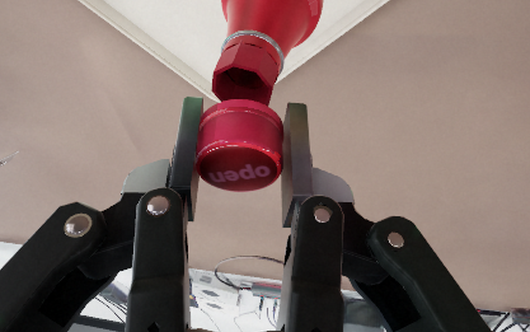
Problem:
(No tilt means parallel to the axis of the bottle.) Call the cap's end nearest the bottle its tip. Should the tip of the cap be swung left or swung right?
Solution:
It should be swung right.
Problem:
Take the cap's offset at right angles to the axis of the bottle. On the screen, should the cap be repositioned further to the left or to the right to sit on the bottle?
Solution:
It should be repositioned further to the left.
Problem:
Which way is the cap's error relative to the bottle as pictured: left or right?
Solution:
Right
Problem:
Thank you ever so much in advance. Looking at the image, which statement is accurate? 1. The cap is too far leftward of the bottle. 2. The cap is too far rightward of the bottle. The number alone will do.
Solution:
2
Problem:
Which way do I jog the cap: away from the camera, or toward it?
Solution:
toward
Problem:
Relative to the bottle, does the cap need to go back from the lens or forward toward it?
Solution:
Forward toward the lens, 1.7 mm.
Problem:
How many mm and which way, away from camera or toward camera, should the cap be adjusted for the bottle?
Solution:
1.7 mm toward the camera.
